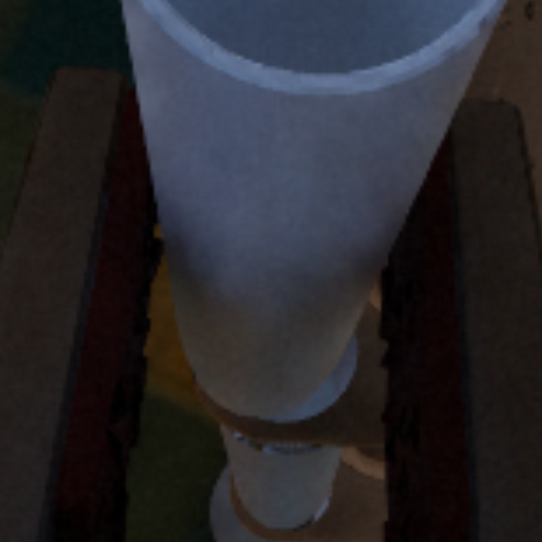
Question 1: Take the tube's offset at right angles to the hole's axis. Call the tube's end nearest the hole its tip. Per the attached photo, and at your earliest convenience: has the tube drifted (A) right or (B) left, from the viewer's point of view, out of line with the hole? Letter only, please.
B
